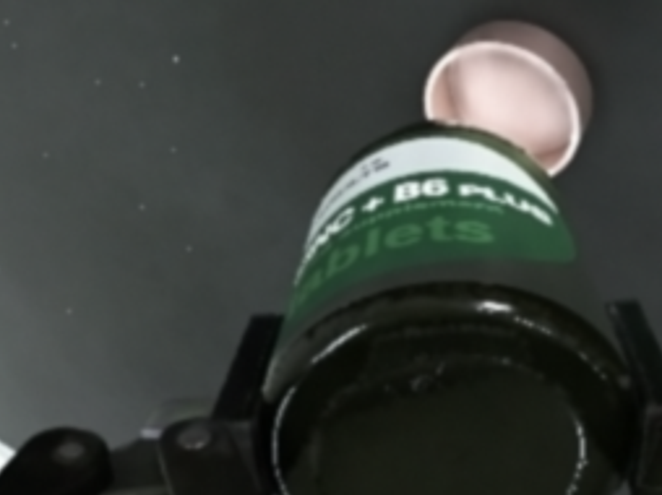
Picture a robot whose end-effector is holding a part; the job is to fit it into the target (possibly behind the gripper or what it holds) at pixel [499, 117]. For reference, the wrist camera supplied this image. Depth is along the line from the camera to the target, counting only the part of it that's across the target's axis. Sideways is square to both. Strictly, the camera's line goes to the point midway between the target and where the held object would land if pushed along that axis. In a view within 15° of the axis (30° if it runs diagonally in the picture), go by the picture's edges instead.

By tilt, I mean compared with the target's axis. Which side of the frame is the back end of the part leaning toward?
Right
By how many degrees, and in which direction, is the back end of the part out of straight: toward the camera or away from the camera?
25.3°, toward the camera
